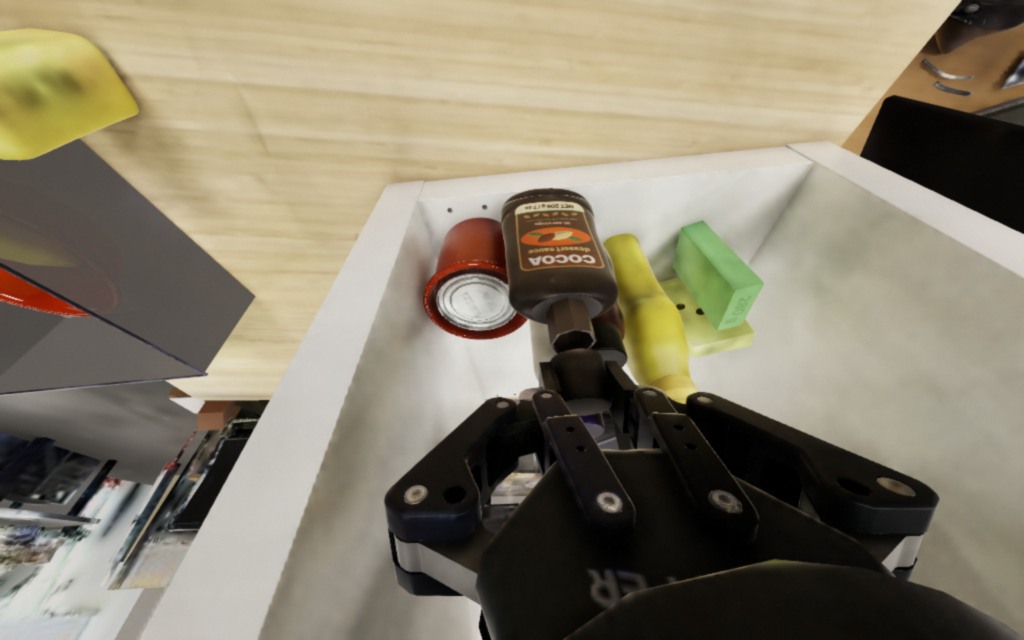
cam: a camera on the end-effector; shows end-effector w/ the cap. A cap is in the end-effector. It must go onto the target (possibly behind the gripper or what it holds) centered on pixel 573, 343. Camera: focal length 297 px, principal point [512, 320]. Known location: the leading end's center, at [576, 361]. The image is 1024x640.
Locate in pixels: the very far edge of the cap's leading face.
[578, 372]
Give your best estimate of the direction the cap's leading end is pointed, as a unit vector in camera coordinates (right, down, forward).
[-0.01, -0.82, 0.58]
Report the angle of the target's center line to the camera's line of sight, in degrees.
55°
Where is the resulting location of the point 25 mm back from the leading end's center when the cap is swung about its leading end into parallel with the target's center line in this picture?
[584, 403]
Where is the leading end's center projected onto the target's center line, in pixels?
[575, 352]
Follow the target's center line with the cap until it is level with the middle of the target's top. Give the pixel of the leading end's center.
[574, 352]
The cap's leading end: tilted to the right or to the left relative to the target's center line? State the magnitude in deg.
Right, 3°
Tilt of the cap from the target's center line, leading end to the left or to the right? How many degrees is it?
Right, 3°
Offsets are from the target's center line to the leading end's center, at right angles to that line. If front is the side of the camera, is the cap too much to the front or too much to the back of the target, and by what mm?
Too much to the back, 9.6 mm.
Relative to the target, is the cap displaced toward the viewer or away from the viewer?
Away from the viewer
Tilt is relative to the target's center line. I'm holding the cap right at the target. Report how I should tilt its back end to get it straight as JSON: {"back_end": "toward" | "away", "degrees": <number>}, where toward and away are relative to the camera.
{"back_end": "toward", "degrees": 5}
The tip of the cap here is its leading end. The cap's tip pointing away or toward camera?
toward
